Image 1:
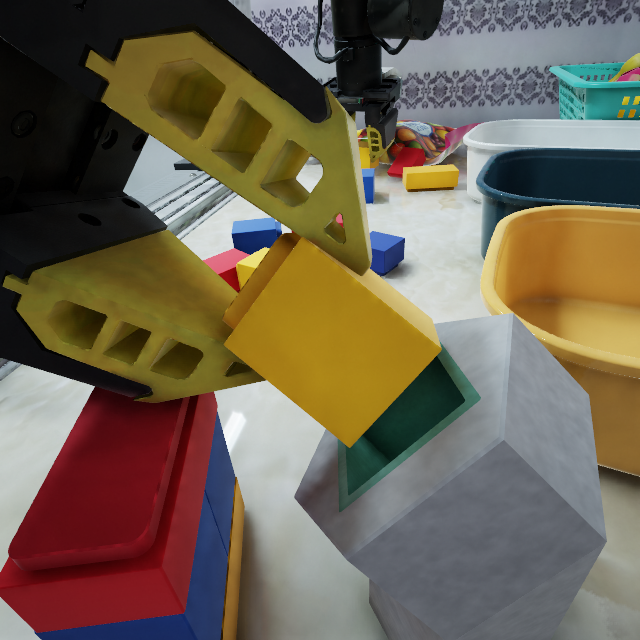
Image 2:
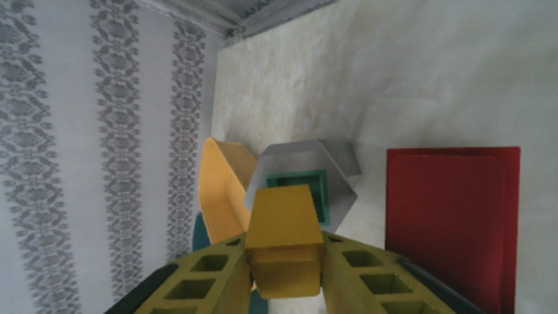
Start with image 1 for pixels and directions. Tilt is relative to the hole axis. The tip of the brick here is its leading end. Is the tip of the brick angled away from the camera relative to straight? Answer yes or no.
no
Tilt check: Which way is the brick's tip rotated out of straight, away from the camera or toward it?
The tip is rotated 12° toward the camera.
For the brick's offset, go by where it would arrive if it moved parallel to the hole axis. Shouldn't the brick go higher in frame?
No
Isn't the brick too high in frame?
Yes
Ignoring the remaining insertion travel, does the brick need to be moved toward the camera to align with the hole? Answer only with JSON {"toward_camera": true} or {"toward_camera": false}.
{"toward_camera": false}
